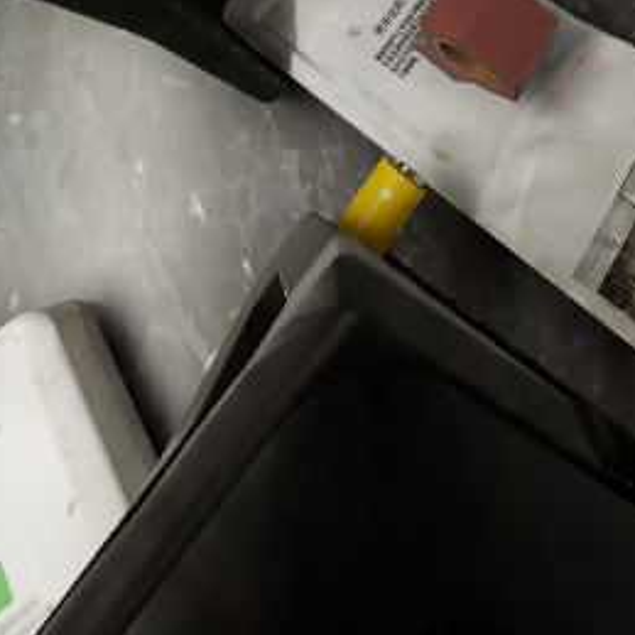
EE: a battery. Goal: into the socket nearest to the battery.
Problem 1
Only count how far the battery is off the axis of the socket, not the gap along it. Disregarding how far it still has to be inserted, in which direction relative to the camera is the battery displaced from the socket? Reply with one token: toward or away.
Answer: away
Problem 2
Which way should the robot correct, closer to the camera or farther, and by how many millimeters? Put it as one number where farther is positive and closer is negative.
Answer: -4.2 mm
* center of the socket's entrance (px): (466, 63)
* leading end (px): (409, 166)
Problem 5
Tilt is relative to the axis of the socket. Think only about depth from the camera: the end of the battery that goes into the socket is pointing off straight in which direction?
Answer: Toward the camera
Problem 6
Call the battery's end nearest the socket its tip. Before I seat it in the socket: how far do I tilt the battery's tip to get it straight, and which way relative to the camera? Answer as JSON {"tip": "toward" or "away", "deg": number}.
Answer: {"tip": "away", "deg": 9}
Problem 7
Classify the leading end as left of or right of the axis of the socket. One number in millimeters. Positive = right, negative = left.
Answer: 2.1
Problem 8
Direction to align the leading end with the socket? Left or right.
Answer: left
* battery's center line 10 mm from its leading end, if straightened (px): (377, 213)
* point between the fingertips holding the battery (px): (336, 277)
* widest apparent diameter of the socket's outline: 69 px
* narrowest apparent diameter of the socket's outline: 15 px
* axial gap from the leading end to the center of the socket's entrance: 21.4 mm
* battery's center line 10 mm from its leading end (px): (377, 211)
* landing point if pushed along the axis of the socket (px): (473, 74)
